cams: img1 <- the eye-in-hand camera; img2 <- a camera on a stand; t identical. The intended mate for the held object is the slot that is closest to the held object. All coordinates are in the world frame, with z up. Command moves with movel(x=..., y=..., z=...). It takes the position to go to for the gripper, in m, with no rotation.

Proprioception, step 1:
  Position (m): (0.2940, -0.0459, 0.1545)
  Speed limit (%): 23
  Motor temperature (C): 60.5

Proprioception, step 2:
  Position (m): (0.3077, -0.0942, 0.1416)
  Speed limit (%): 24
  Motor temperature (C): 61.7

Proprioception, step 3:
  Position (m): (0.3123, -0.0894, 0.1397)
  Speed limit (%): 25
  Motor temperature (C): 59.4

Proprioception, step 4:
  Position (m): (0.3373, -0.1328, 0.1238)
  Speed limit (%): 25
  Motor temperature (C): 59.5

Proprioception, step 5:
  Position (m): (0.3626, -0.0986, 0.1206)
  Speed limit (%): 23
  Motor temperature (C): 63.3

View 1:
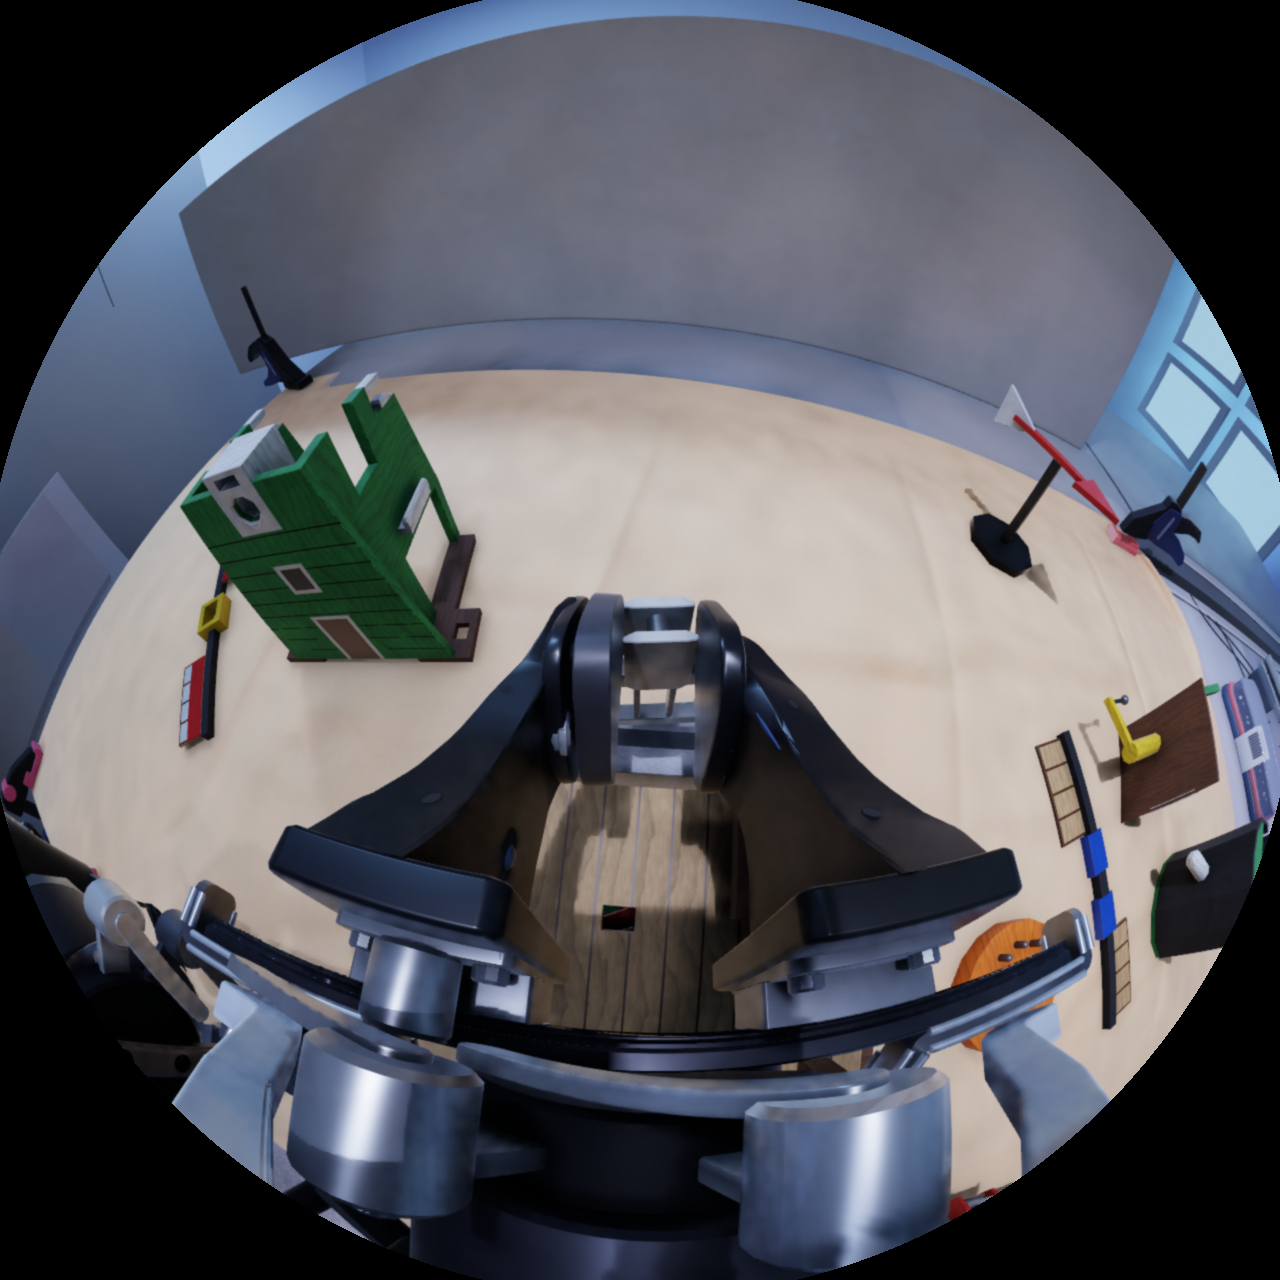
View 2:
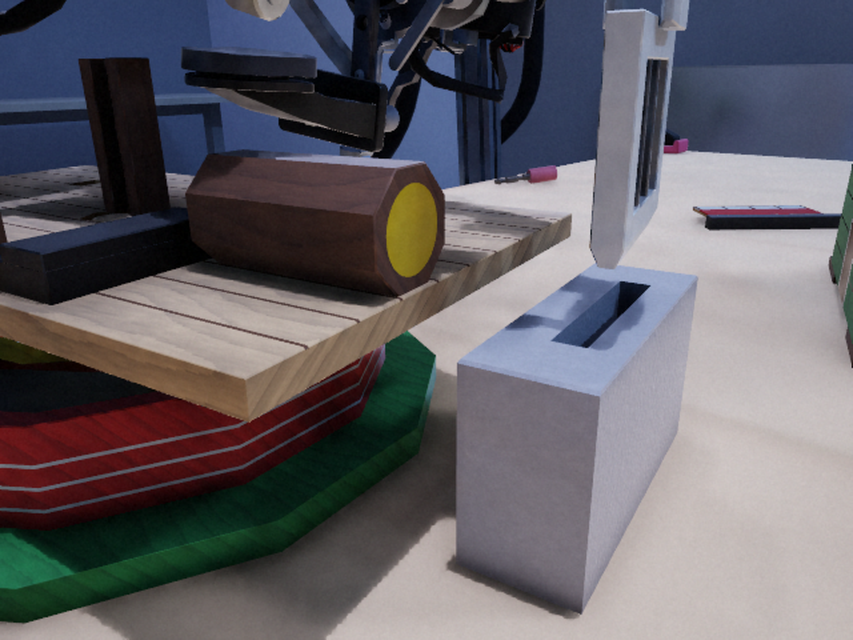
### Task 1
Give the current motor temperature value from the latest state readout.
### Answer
63.3 C
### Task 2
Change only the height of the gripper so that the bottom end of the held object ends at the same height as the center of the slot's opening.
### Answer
movel(x=0.3626, y=-0.0986, z=0.1065)
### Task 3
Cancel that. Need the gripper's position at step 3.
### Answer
(0.3123, -0.0894, 0.1397)
